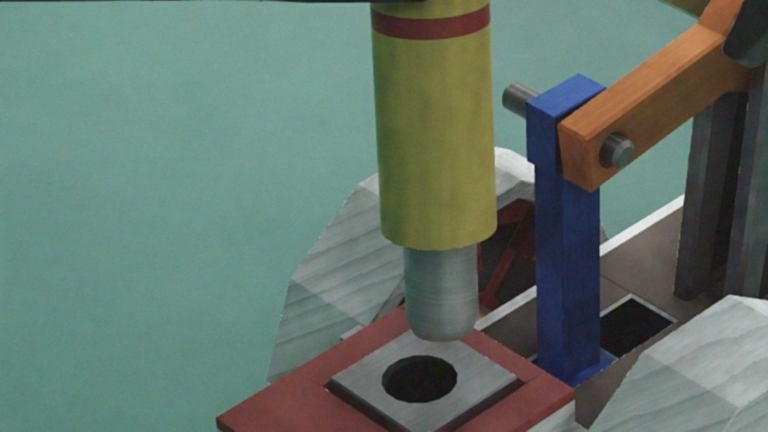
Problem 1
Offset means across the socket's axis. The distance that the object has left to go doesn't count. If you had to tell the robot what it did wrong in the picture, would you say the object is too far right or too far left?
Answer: I'd say it's too far right.

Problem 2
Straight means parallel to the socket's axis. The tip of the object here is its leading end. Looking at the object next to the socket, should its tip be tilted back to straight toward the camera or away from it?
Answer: Its tip should be tilted back away from the camera.

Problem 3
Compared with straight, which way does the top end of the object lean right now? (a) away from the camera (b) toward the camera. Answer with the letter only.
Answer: a

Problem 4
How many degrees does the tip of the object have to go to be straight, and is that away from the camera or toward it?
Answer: 14°, away from the camera

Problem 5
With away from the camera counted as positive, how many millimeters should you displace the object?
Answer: -3 mm
